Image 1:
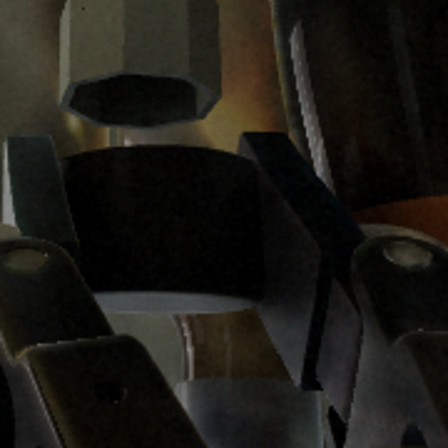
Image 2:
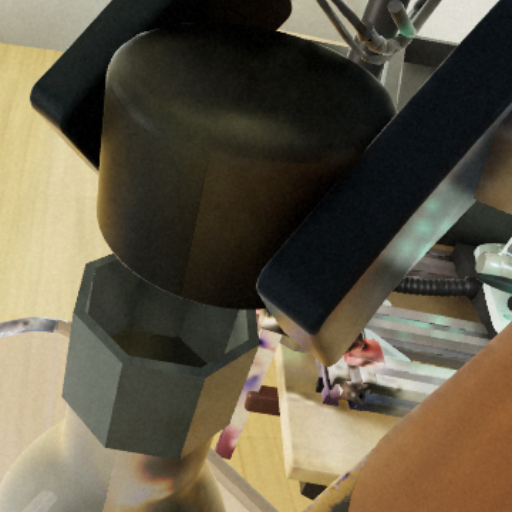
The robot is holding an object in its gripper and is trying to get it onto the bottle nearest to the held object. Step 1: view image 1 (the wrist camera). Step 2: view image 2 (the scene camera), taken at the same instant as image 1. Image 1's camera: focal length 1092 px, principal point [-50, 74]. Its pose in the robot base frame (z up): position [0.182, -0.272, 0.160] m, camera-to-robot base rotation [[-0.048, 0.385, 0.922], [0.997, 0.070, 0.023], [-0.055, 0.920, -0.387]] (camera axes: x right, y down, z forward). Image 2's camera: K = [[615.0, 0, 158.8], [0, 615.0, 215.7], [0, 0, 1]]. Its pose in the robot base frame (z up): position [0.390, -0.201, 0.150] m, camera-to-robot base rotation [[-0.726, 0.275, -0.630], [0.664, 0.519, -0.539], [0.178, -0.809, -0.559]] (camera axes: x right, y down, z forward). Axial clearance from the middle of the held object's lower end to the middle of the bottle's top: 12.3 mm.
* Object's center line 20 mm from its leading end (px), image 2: [256, 74]
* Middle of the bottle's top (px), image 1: [137, 102]
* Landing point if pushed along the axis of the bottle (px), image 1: [152, 92]
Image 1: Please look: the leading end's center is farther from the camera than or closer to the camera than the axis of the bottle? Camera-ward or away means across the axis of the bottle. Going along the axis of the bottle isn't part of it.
Closer
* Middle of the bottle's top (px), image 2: [167, 301]
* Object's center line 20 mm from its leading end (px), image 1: [156, 304]
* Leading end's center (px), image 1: [153, 168]
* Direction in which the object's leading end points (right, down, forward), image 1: [0.03, -0.95, 0.30]
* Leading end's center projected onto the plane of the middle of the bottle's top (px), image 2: [199, 294]
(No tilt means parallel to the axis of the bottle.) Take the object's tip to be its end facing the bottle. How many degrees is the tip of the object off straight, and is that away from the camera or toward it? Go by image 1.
6°, toward the camera
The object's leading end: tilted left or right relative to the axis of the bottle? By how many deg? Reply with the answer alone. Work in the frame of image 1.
0 degrees
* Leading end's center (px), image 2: [220, 221]
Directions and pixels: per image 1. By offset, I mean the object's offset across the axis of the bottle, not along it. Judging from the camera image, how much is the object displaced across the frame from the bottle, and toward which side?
2 mm toward the right
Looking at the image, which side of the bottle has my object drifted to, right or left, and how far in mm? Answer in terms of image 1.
Right, 2 mm
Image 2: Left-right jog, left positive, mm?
4 mm
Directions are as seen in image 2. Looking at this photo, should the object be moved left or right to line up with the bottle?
It should be moved left.
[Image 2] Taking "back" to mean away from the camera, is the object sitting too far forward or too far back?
too far back
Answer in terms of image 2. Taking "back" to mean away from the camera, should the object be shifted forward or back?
forward
